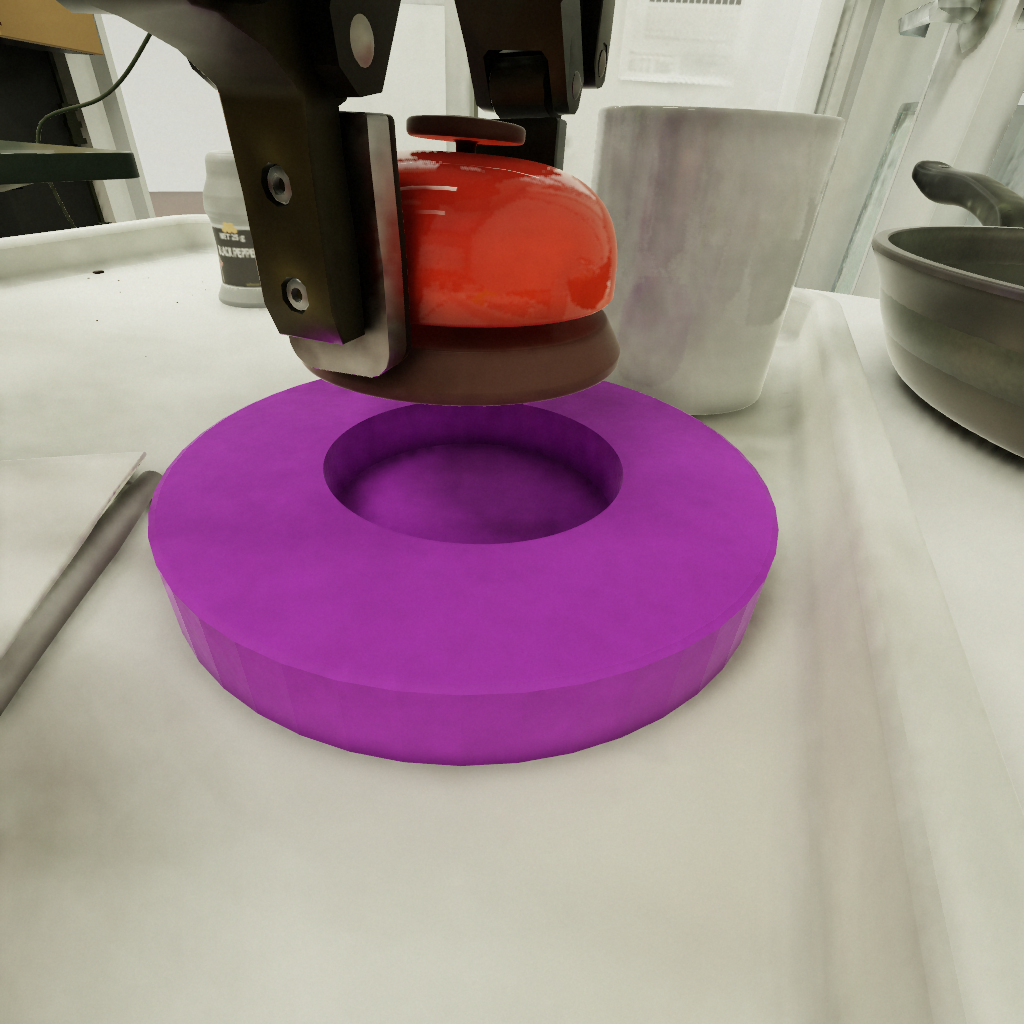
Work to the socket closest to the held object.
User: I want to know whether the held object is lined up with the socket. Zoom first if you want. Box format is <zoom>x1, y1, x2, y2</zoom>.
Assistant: <zoom>130, 80, 720, 670</zoom>
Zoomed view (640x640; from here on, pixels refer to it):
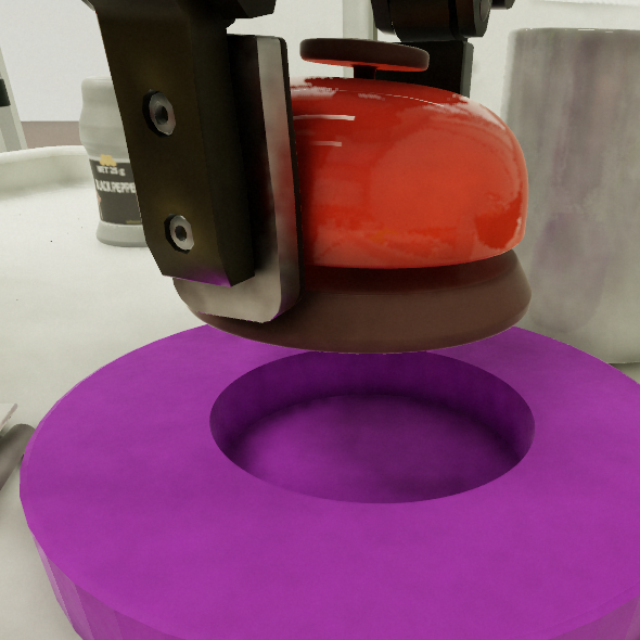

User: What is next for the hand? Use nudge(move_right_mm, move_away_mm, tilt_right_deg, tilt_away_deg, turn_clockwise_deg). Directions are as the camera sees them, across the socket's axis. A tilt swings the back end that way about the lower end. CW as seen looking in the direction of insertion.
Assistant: nudge(3.4, -5.1, 0, -1, 0)
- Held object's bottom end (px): [360, 293]
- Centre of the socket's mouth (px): [374, 408]
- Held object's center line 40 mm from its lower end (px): [358, 70]
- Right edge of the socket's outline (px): [531, 411]
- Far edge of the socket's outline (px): [373, 346]
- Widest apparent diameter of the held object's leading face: 344 px
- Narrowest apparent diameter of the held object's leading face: 107 px
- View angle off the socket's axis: 62 degrees
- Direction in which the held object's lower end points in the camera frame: [-0.04, 0.84, 0.54]
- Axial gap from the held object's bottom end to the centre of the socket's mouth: 2.5 cm
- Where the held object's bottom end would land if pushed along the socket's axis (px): [360, 398]
